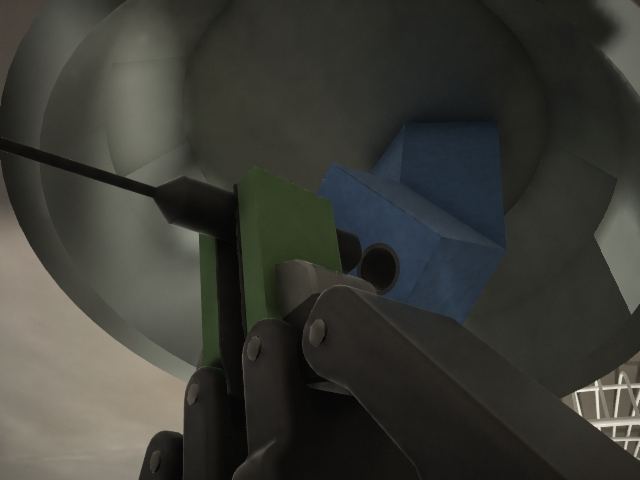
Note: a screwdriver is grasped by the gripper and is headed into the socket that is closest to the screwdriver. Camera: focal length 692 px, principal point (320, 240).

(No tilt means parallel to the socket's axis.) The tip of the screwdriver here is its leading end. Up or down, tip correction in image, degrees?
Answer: Up 8°
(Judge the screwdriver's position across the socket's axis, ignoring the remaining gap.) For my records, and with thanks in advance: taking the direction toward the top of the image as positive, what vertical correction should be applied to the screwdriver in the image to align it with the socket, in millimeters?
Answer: -3 mm
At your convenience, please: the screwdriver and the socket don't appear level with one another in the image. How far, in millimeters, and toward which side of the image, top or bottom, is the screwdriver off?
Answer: Toward the top, 3 mm
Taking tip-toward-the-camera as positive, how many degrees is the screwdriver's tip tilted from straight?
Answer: 14 degrees
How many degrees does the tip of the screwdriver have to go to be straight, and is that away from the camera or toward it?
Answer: 14°, away from the camera
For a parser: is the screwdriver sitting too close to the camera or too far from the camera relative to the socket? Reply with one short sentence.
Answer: It is too close to the camera.
